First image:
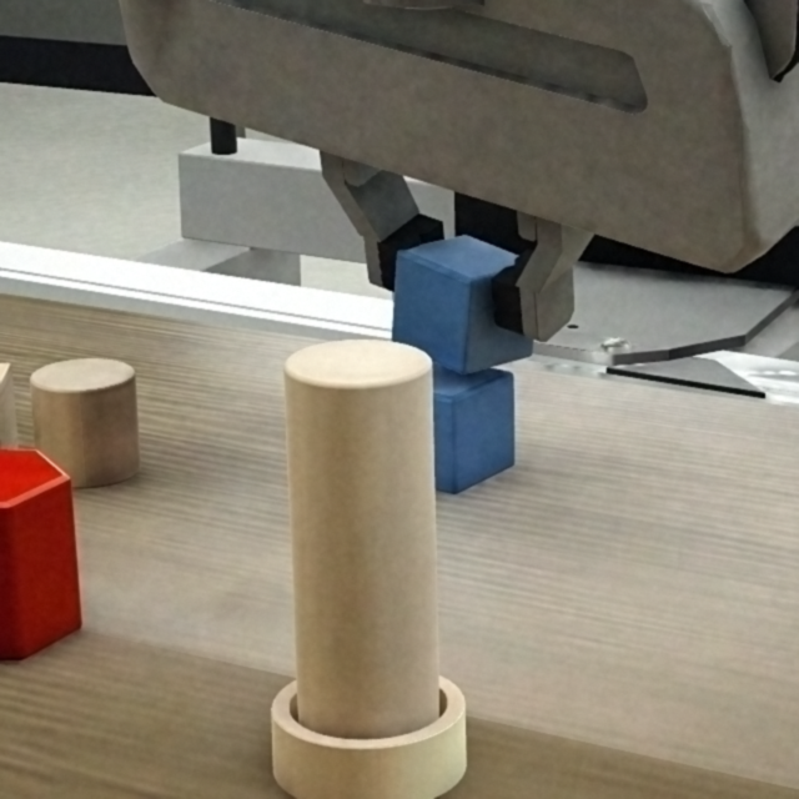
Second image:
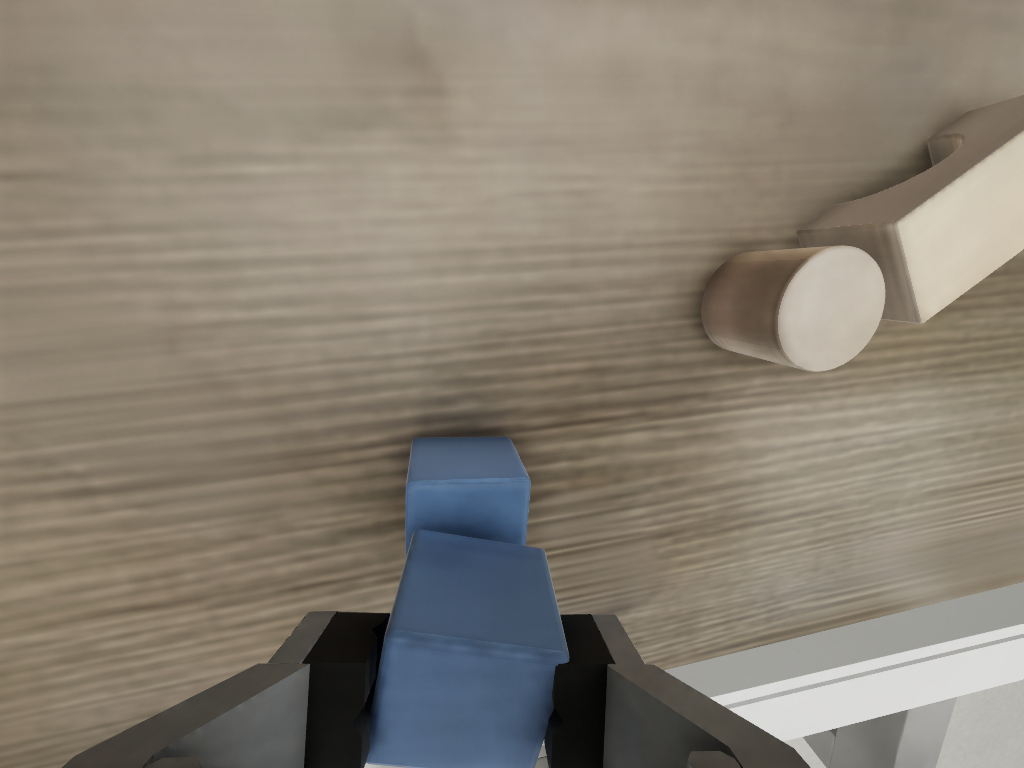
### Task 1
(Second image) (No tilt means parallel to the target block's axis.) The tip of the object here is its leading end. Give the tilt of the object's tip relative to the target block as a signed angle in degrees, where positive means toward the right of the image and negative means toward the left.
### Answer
+7°
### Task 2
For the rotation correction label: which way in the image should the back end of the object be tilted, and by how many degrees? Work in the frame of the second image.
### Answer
Right, 7°
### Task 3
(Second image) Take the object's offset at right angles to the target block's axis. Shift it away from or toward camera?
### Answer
Toward
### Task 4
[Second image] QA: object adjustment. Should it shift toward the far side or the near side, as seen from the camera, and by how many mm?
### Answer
Near side, 9 mm
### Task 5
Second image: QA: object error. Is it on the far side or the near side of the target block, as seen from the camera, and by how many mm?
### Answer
Far side, 9 mm
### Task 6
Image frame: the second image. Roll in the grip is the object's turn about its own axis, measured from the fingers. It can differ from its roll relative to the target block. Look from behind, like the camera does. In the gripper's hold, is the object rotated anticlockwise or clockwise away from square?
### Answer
It's rotated clockwise by 9 degrees.
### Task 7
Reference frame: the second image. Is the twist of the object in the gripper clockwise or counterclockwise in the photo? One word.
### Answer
clockwise
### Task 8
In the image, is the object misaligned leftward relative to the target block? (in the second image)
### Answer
Yes
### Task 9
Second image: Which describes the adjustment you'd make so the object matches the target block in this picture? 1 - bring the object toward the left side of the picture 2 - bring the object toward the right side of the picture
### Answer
2
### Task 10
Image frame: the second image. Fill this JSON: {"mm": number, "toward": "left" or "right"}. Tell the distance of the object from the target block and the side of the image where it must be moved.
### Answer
{"mm": 1, "toward": "right"}
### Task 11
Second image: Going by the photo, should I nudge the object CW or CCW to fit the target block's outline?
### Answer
Nudge it 9° CCW.
